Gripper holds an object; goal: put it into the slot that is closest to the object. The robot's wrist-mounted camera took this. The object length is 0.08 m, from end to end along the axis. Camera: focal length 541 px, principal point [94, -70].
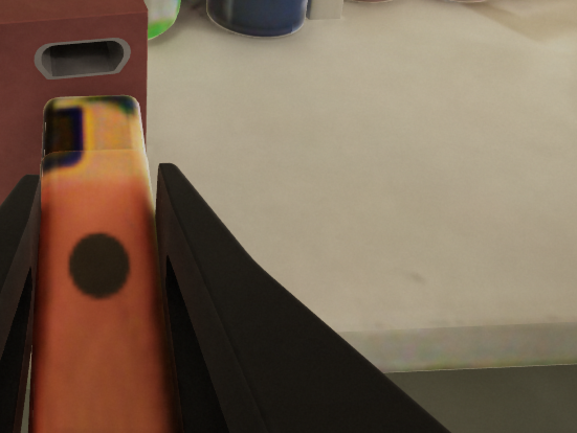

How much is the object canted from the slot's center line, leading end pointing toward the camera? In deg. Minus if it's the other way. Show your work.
If it were straight, the object would be seen about 38° from end-on
It's seen about 52° from end-on
Its tail end leans 52 - 38 = 14° away from the camera, so its leading end points toward the camera
Answer: 14
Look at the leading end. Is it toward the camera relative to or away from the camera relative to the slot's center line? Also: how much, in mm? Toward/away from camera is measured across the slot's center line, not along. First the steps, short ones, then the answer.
Leading end at [91, 107], slot at [82, 58]
Gap along the axis ≈ 25.7 mm
Pushed straight in, it lands at [80, 47]
Its miss has a component of 11.1 px toward the camera
Scale that way ≈ 3.06 px/mm
Offset = 11.1 / 3.06 = 3.6 mm
Answer: Toward, 3.6 mm
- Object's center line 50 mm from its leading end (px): [103, 369]
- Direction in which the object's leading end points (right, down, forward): [-0.04, -0.56, 0.83]
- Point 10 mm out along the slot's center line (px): [86, 79]
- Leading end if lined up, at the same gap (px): [94, 119]
